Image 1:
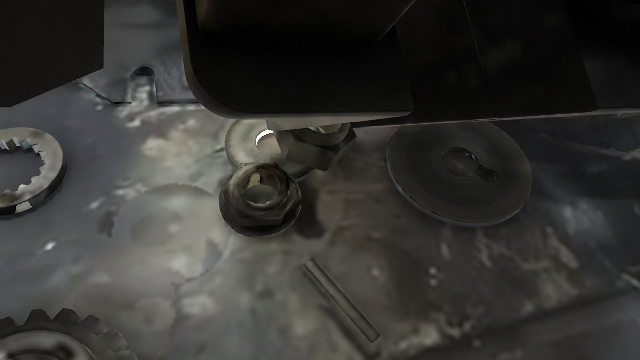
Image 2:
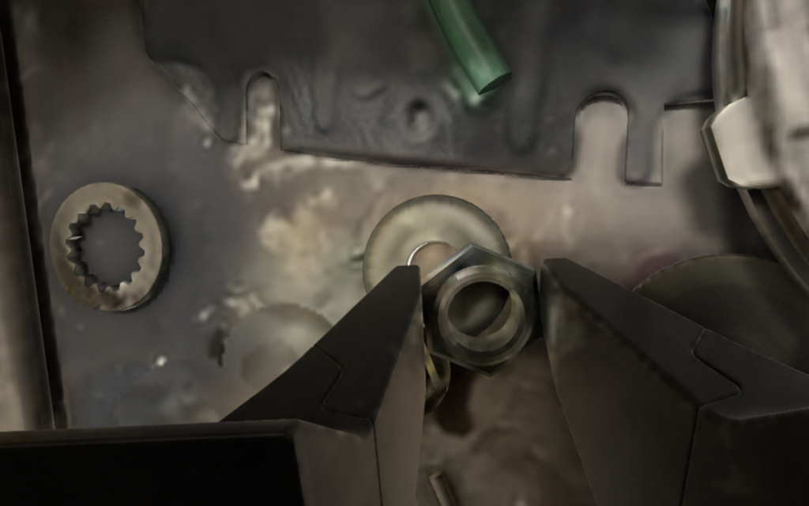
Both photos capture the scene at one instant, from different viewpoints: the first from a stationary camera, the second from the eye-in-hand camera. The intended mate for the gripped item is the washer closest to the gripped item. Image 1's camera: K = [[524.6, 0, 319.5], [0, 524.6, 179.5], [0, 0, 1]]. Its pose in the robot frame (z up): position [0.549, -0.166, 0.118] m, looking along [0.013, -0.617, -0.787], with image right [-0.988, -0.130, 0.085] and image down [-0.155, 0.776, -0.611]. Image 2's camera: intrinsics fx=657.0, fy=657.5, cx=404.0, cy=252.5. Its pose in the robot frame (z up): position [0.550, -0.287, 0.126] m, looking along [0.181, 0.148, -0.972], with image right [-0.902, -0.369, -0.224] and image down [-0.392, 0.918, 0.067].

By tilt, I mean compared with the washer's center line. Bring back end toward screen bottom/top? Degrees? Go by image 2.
Toward screen top, 3°
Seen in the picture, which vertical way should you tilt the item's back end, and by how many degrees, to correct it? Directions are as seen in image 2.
Up, 3°
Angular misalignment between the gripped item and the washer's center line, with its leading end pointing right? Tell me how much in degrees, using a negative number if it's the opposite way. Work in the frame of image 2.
-11
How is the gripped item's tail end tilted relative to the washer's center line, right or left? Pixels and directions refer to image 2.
Right
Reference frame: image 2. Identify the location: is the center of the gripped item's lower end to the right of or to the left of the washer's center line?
Right
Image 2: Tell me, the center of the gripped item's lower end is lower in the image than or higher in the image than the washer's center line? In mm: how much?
Lower, 5 mm
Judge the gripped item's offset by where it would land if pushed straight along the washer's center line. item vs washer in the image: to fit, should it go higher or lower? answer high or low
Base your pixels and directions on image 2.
high
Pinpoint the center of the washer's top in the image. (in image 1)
(275, 141)
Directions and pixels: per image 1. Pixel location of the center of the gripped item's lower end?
(310, 139)
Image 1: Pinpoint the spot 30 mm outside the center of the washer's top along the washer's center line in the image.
(277, 60)
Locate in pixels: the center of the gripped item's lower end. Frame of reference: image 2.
(478, 304)
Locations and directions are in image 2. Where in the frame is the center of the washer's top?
(435, 270)
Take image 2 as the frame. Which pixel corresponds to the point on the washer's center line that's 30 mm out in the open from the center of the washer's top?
(398, 289)
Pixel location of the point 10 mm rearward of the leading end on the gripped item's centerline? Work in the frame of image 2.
(483, 317)
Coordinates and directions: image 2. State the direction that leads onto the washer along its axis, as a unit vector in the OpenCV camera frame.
[0.22, -0.07, 0.97]
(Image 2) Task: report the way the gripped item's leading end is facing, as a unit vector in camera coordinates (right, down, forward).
[0.03, -0.13, 0.99]
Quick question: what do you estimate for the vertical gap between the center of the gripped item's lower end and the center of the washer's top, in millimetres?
5 mm
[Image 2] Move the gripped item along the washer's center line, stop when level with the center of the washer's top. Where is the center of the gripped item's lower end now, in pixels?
(481, 300)
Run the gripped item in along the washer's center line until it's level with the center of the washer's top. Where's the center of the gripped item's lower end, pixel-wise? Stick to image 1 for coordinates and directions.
(309, 151)
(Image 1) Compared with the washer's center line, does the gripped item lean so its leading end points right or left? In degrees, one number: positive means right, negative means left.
-12
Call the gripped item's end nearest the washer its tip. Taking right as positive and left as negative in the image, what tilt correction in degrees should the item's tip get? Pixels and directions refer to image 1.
12°
